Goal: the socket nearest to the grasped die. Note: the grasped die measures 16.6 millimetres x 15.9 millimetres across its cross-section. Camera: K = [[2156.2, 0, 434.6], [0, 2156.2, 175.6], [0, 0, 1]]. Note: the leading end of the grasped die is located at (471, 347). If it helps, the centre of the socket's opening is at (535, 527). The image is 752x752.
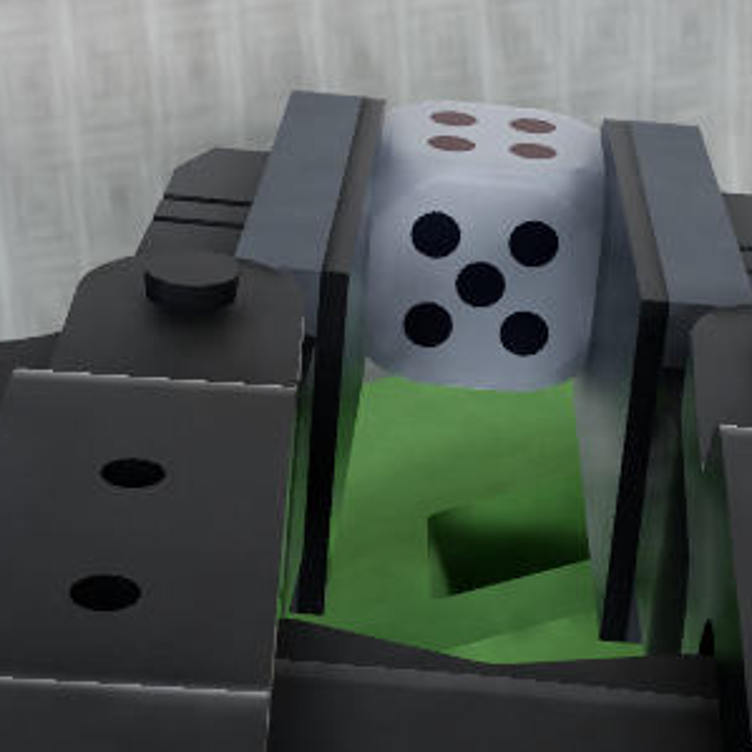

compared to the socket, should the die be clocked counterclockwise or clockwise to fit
counterclockwise
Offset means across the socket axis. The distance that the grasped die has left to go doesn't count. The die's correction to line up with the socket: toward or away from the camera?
Away
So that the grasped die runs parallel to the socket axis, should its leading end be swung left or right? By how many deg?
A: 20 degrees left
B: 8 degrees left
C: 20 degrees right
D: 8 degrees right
C
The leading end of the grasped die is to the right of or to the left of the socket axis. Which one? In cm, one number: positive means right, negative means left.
-0.09
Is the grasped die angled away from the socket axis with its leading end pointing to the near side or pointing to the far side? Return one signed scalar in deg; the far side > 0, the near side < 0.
+7
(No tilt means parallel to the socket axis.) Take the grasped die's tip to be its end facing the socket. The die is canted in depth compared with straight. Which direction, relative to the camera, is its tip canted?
Away from the camera
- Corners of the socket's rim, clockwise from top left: (426, 514), (632, 459), (657, 541), (430, 602)
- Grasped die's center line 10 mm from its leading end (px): (484, 221)
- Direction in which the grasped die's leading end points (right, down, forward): [-0.08, 0.94, 0.33]
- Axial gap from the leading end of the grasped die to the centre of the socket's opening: 1.65 cm
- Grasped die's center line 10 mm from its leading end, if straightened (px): (435, 221)
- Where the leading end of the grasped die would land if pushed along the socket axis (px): (529, 548)
